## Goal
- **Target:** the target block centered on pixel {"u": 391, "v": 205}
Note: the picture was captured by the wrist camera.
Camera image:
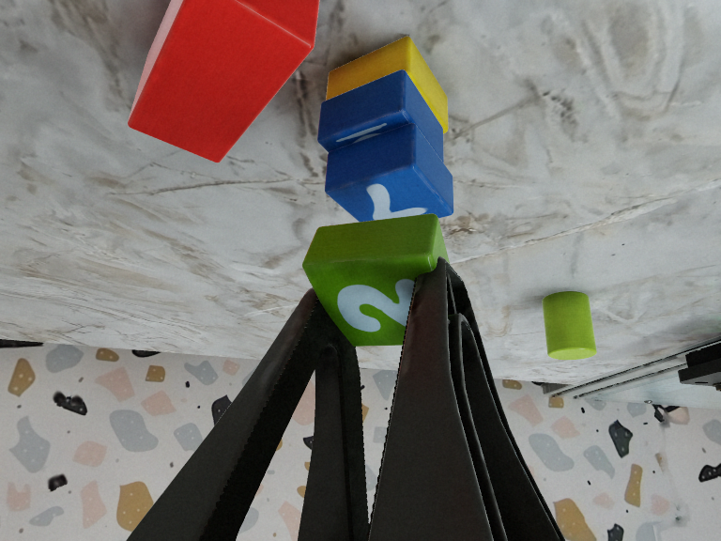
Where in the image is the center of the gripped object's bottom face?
(390, 264)
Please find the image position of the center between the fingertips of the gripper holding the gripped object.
(385, 282)
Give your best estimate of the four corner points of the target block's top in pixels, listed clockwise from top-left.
(322, 193), (413, 165), (456, 215), (373, 236)
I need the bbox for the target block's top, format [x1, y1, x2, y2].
[322, 165, 456, 236]
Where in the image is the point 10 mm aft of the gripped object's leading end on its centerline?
(383, 294)
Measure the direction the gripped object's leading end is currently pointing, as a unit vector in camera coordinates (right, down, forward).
[0.21, -0.69, 0.69]
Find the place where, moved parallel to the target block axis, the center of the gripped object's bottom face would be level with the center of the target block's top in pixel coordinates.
(393, 179)
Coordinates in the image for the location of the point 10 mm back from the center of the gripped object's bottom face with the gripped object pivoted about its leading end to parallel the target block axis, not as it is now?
(389, 303)
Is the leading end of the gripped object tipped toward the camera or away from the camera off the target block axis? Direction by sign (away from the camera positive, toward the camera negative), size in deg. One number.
22
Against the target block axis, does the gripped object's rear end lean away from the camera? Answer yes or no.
no
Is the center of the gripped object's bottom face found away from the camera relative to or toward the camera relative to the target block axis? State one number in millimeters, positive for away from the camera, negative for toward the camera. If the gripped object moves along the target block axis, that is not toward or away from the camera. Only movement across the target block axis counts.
-12.7
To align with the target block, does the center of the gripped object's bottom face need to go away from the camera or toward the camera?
away
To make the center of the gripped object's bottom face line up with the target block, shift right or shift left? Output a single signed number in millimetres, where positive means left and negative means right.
0.4
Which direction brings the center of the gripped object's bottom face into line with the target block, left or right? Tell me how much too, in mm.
0.4 mm left
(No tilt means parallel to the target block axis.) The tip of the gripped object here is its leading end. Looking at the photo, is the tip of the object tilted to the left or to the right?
To the right.
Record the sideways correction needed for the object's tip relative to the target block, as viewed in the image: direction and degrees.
Left, 9°
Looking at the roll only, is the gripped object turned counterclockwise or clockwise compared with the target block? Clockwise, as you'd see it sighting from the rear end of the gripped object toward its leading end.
clockwise
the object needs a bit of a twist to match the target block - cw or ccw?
ccw
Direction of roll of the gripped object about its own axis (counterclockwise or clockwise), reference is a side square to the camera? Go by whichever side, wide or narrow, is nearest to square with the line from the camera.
counterclockwise
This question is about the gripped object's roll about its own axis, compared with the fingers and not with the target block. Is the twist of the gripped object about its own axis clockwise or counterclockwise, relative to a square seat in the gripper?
clockwise
